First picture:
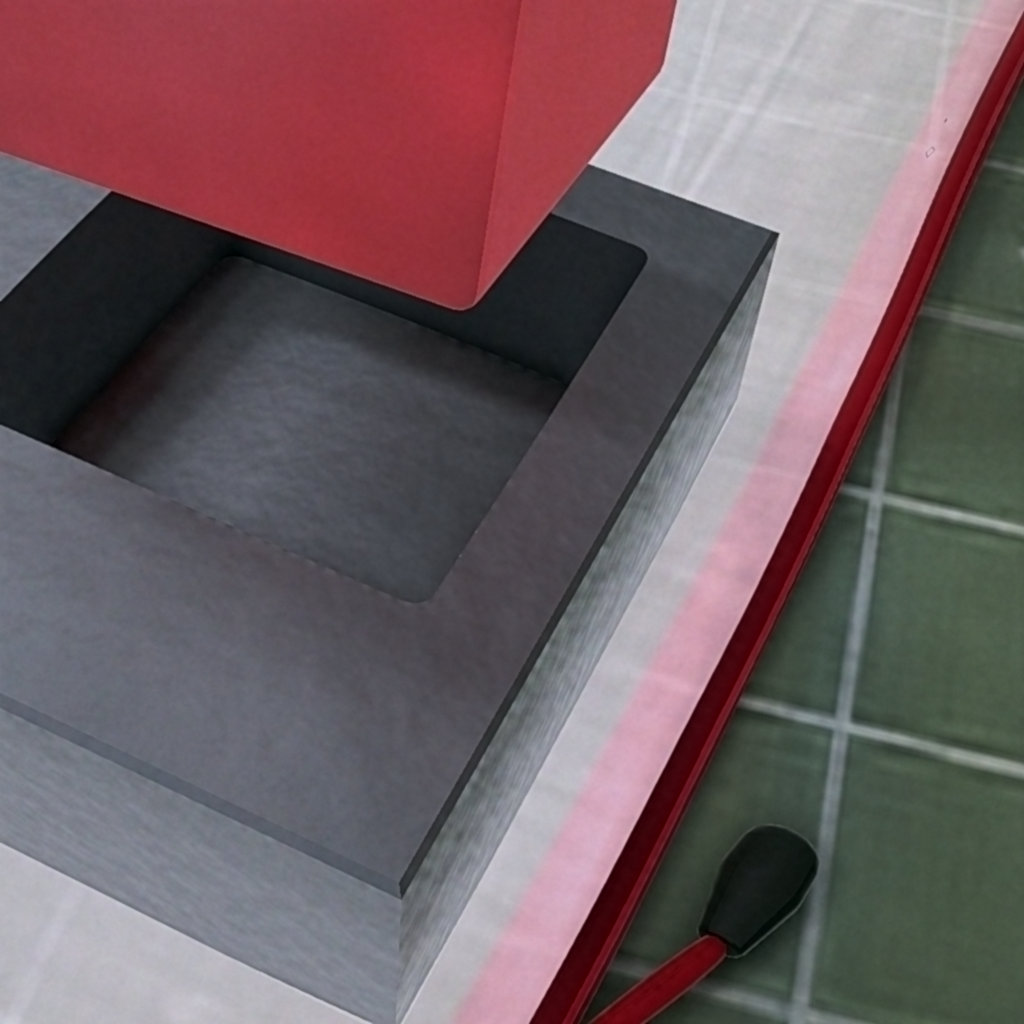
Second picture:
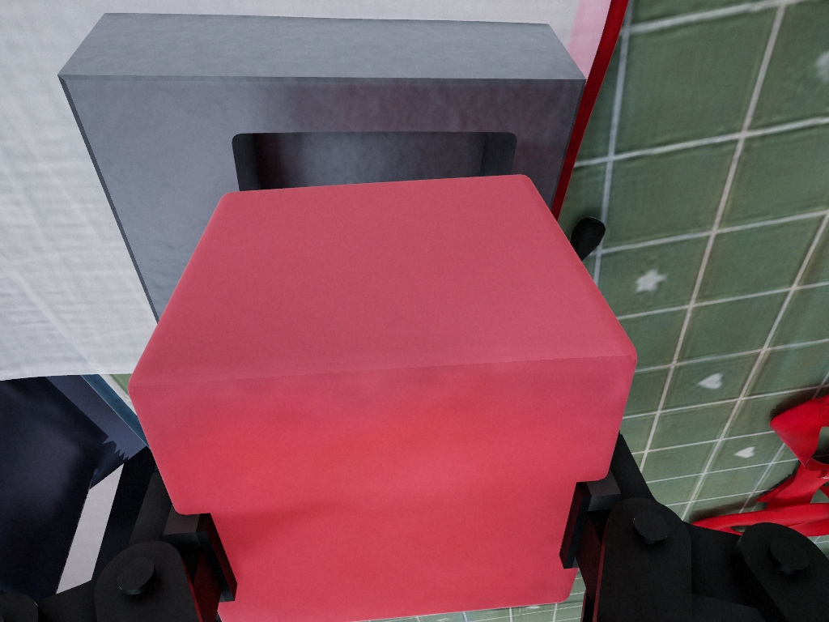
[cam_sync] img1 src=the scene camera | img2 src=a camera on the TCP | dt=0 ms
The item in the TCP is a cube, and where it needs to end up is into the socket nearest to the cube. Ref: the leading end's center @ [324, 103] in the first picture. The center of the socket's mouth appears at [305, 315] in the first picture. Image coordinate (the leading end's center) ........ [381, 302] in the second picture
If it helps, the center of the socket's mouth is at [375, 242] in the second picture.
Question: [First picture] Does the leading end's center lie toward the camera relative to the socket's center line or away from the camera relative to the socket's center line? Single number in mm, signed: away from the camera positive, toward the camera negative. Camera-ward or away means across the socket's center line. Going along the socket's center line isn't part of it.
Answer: 6
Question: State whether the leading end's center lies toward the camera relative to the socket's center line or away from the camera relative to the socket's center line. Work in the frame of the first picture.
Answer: away
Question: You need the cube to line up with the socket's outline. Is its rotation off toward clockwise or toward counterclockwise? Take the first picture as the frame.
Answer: It's off toward counterclockwise.
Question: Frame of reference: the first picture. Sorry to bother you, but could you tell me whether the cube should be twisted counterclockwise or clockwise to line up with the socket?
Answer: Clockwise
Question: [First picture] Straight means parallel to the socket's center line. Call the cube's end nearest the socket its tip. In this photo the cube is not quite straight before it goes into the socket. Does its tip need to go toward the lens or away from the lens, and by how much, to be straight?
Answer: Away from the lens, 9°
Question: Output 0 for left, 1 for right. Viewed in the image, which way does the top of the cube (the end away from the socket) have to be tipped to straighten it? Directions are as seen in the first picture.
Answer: 0
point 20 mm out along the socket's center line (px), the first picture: [302, 210]
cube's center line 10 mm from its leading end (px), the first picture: [329, 33]
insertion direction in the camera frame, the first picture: [-0.07, 0.62, 0.78]
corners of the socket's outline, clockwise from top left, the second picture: [225, 131], [519, 131], [481, 320], [265, 328]
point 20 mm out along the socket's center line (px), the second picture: [379, 286]
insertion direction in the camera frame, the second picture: [-0.10, -0.72, 0.69]
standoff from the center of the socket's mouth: 33 mm
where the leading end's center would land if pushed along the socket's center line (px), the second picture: [375, 225]
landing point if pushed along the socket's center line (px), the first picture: [327, 286]
